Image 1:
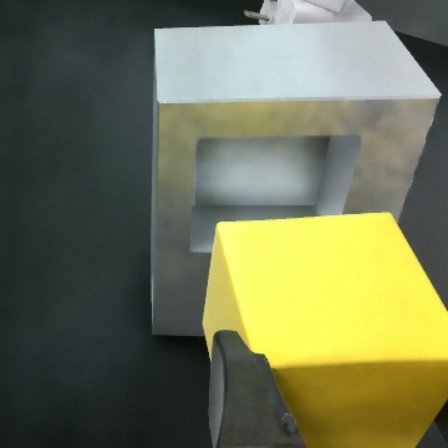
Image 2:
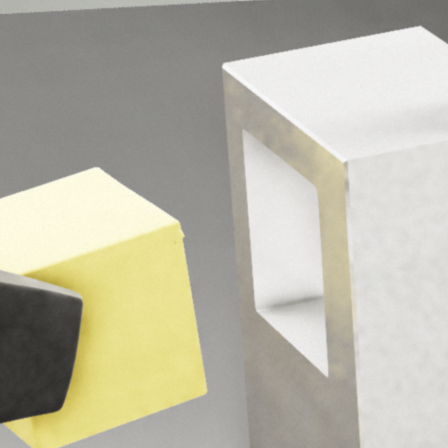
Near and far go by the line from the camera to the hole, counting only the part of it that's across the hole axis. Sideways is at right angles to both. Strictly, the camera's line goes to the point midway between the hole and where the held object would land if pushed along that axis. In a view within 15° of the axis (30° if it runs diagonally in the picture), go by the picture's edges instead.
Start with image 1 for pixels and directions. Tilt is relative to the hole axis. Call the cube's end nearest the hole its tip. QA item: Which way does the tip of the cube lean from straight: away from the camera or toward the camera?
The tip leans 7° toward the camera.
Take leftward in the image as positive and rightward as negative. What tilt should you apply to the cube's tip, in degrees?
-4°
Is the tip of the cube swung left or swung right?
It's swung left.
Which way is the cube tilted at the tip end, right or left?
Left
